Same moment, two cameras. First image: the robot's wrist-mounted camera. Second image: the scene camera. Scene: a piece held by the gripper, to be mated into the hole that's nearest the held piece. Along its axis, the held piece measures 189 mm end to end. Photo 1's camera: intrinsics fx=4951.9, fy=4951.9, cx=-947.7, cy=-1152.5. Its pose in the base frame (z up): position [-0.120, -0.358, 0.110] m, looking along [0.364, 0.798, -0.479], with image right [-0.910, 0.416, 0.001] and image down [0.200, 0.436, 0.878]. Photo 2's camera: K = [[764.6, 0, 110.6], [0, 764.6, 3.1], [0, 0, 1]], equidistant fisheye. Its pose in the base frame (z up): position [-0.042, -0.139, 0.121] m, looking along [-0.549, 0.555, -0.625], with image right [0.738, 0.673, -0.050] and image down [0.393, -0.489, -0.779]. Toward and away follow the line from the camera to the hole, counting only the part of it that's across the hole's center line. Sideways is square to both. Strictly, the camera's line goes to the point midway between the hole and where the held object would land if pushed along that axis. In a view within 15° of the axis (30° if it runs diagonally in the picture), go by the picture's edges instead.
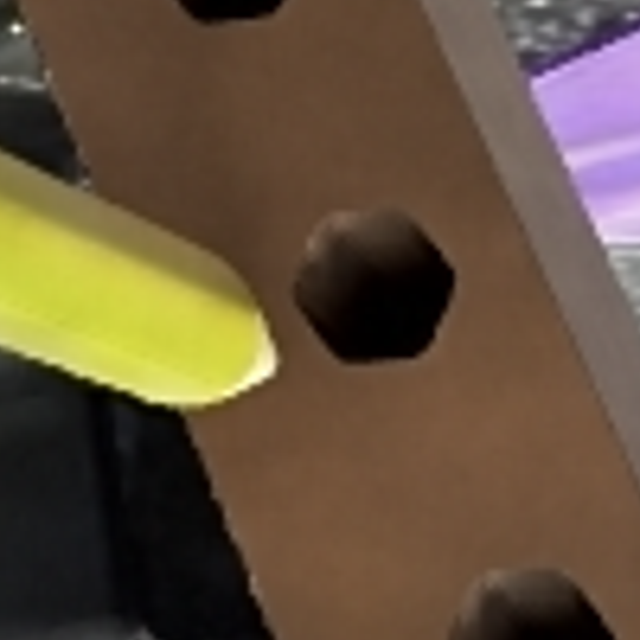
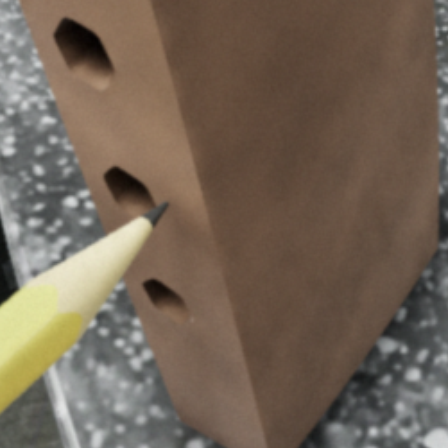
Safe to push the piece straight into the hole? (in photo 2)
No. Tilt the piece's rear end 5 degrees farther from the camera, pivoting on its leading end. Shift the piece 3.1 mm up in the image and 5.4 mm farther from the camera. Then push it straight in.
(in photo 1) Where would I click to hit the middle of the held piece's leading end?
(275, 365)
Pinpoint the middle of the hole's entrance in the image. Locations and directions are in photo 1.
(372, 285)
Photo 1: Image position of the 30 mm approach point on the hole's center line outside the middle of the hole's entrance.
(236, 148)
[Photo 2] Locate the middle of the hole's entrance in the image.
(131, 195)
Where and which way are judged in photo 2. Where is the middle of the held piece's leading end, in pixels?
(166, 203)
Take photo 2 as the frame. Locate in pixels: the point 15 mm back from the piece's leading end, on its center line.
(65, 299)
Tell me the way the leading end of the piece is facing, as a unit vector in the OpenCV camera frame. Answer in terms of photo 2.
[0.64, -0.44, 0.62]
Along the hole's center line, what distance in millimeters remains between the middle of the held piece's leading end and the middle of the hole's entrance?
0.3 mm
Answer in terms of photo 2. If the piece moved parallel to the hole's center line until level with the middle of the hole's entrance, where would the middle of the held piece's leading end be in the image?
(168, 201)
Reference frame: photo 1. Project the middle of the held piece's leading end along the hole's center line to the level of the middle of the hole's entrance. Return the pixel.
(277, 366)
